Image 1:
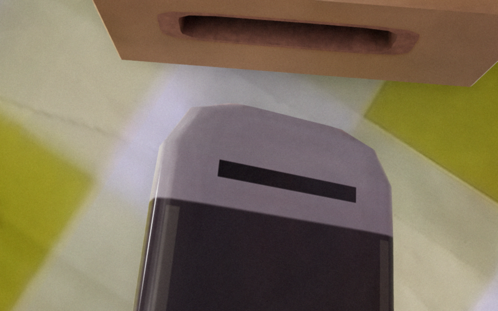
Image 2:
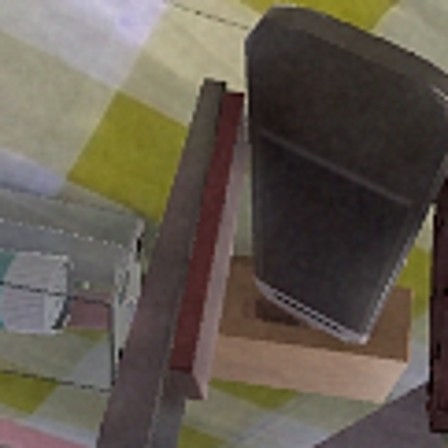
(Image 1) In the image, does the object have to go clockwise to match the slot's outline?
No.
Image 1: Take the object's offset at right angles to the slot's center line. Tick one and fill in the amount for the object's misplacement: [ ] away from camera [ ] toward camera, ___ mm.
Toward camera, 5.0 mm
